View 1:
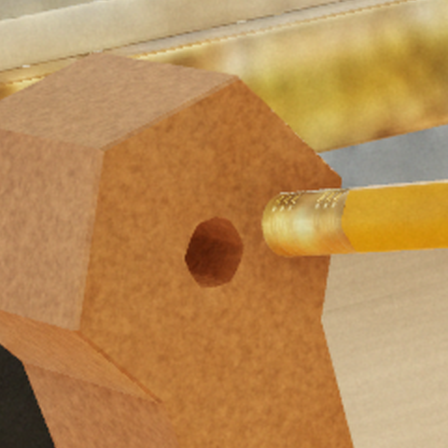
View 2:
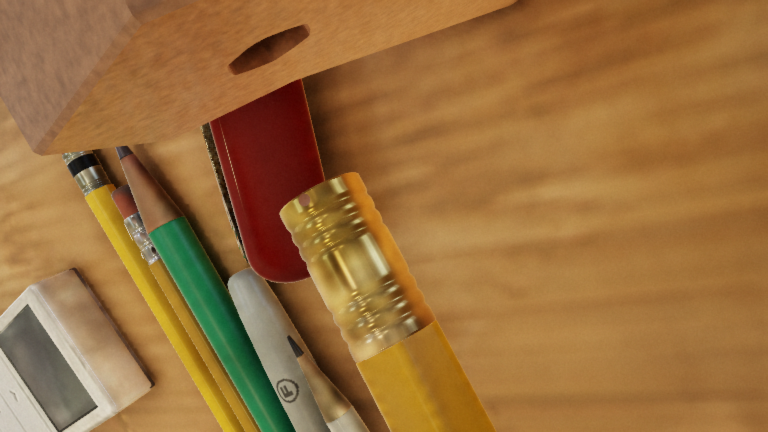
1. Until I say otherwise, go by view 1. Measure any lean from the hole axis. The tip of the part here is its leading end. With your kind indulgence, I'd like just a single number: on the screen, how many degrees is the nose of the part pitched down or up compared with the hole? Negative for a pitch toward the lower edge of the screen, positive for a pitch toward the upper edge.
-11°

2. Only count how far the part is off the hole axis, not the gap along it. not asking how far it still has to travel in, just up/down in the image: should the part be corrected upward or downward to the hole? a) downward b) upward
a

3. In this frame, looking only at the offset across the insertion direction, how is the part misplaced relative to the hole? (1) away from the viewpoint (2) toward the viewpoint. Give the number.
2

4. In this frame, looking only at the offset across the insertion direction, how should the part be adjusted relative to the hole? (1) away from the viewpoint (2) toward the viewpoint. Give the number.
1
